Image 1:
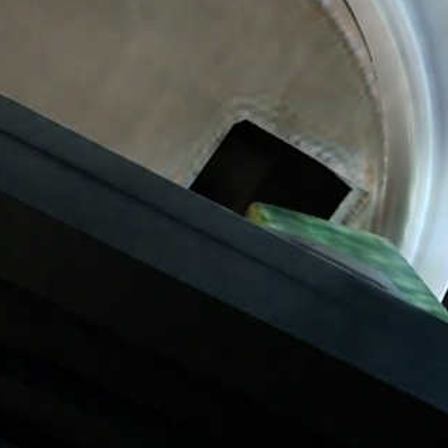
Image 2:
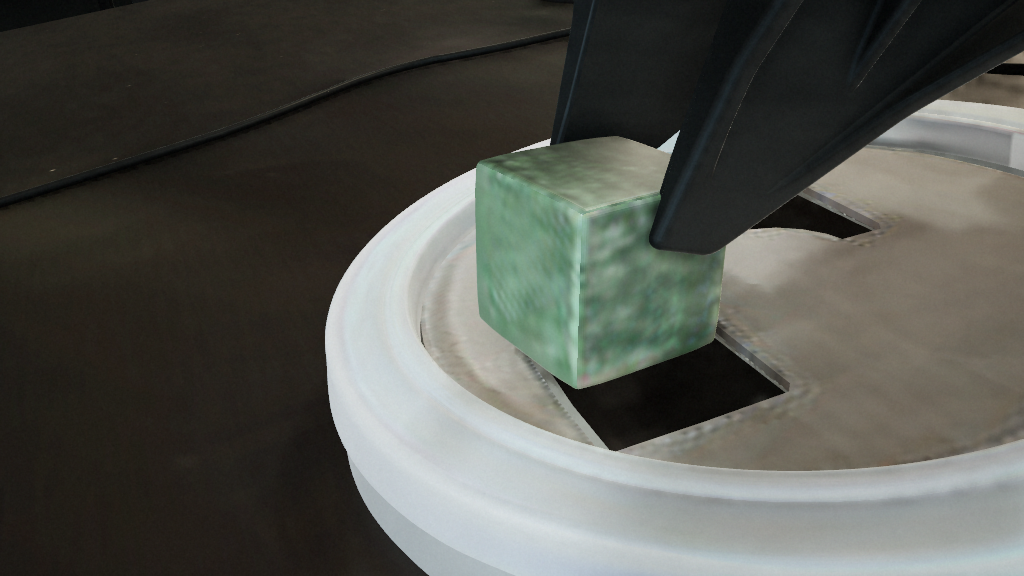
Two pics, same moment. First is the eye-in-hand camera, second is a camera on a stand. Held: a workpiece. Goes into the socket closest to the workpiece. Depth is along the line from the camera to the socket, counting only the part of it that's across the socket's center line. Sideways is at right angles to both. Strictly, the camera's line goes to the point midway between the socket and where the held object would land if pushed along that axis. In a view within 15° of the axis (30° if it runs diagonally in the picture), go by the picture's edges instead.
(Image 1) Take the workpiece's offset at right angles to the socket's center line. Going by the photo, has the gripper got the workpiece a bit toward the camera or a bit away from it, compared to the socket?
A bit away from the camera, 8.6 mm.
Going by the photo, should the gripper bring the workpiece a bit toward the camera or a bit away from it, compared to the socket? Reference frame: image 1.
A bit toward the camera, 8.6 mm.
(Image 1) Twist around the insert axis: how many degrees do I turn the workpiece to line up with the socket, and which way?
13°, clockwise
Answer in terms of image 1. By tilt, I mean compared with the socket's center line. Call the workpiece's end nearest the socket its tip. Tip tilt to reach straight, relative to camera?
8° toward the camera.
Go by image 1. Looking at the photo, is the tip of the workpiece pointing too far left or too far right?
It's pointing too far right.
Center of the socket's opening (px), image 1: (253, 232)
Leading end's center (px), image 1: (291, 286)
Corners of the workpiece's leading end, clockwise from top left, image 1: (249, 195), (391, 236), (327, 366), (188, 338)
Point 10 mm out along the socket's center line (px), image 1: (272, 263)
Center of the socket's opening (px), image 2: (648, 368)
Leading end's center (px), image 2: (593, 332)
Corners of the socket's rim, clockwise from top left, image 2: (519, 351), (684, 298), (797, 388), (603, 459)
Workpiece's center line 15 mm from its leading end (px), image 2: (596, 251)
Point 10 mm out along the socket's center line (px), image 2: (643, 319)
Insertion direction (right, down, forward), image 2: [0.15, 0.88, 0.46]
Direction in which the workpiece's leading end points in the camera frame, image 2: [0.00, 0.90, 0.43]
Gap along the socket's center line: 8.5 mm
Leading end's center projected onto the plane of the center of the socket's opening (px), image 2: (599, 373)
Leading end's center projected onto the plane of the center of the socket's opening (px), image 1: (274, 260)
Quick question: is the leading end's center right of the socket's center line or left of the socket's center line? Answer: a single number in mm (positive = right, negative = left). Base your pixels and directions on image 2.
-8.6
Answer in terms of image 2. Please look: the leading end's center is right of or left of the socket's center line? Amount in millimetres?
8.6 mm left
